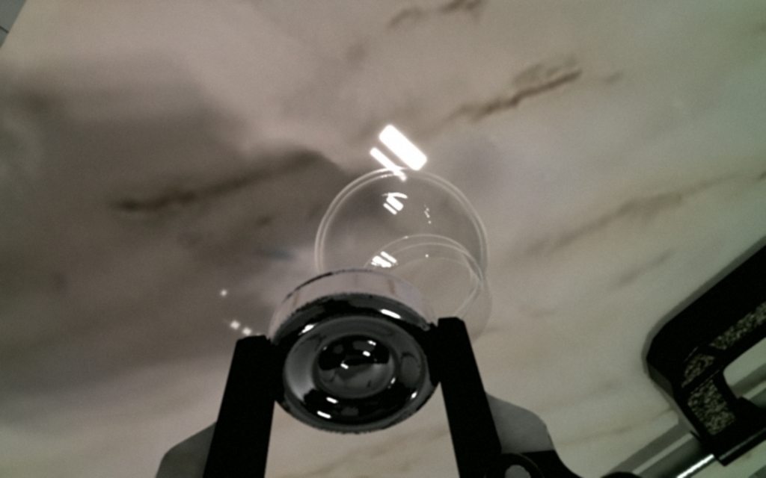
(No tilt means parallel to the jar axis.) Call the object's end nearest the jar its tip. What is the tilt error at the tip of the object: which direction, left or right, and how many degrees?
Right, 4°

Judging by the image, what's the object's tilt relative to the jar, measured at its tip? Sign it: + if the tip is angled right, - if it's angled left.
4°

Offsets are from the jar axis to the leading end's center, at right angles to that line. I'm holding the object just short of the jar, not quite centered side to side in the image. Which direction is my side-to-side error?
Leftward.
